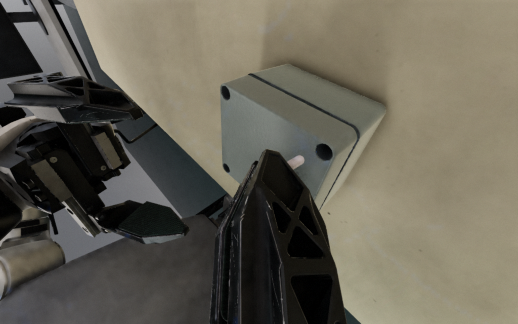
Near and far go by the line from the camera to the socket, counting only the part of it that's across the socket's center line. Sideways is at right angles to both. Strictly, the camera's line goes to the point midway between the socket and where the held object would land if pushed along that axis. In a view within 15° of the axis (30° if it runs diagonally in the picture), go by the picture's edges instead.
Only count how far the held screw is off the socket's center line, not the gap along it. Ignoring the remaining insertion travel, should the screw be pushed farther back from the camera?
No.
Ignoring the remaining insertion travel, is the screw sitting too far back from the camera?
Yes.
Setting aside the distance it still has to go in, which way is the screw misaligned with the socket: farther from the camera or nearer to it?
Farther
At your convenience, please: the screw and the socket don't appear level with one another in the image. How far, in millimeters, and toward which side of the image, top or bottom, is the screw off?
Toward the top, 3.6 mm
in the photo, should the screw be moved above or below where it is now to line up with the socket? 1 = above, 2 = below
2
